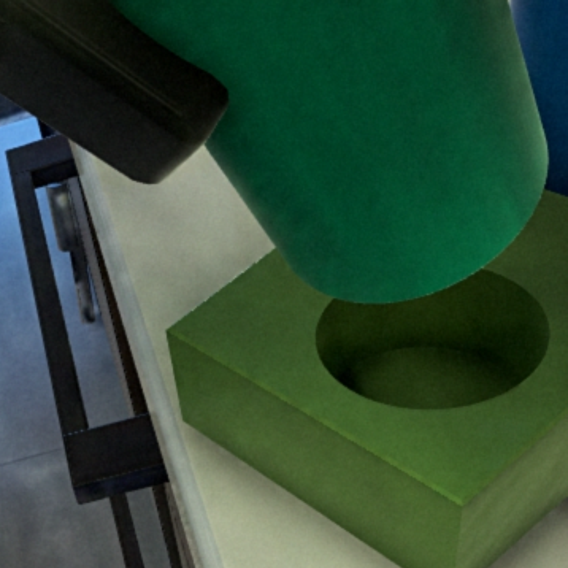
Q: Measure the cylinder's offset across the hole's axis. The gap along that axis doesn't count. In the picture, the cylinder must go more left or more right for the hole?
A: More right
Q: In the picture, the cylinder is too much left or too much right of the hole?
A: Too much left
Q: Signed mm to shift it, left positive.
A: -3.7 mm
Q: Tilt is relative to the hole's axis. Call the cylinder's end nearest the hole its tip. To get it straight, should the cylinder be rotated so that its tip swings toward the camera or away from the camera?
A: Toward the camera
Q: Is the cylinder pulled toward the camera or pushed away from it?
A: pulled
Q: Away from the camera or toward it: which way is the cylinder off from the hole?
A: toward
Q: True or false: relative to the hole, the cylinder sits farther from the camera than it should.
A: False
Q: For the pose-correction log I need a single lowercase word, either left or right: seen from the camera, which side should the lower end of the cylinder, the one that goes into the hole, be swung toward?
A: left
